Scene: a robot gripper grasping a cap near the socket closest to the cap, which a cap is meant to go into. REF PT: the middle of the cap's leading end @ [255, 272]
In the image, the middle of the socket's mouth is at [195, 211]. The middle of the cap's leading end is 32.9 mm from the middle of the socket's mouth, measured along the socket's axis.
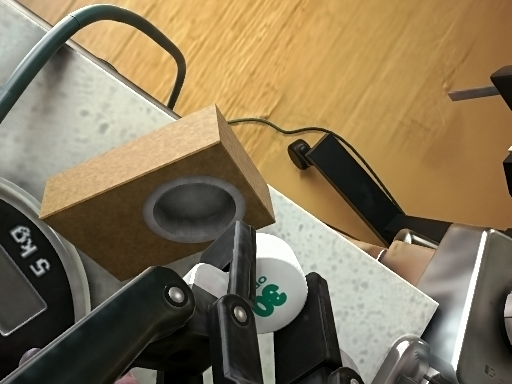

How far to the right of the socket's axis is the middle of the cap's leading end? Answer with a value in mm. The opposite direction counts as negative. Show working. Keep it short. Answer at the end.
Leading end at [255, 272], socket at [195, 211]
Gap along the axis ≈ 32.9 mm
Pushed straight in, it lands at [243, 202]
Its miss has a component of 49.6 px right
Scale that way ≈ 2.55 px/mm
Offset = 49.6 / 2.55 = 19.5 mm
Final answer: +19.5
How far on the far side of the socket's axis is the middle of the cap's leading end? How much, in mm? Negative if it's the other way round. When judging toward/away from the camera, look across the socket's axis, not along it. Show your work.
Leading end at [255, 272], socket at [195, 211]
Gap along the axis ≈ 32.9 mm
Pushed straight in, it lands at [243, 202]
Its miss has a component of 3.8 px to the near side
Scale that way ≈ 1.68 px/mm
Offset = 3.8 / 1.68 = 2.3 mm
Final answer: -2.3
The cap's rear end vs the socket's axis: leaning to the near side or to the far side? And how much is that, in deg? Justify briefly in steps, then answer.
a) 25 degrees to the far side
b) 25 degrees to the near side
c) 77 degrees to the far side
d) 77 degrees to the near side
If it were straight, the cap would be seen about 57° from end-on
It's seen about 32° from end-on
Its rear end leans 57 - 32 = 25° to the near side, so its leading end points to the far side
Final answer: b
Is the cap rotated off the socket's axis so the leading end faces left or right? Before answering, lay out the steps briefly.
Leading end at [255, 272]
10 mm back along its center line: [260, 287]
If it were straight, that would be at [259, 296]
The difference has a component of 1.7 px right
At about 3.0 px/mm, that's 1.7 / 3.0 = 0.6 mm
Its rear end leans asin(0.6 / 10) = 3° that way, so its leading end points left
Final answer: Left
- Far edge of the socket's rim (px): [199, 236]
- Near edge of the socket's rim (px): [190, 183]
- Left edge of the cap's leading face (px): [212, 278]
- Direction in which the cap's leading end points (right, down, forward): [-0.17, -0.36, 0.92]
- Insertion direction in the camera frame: [-0.13, -0.73, 0.68]
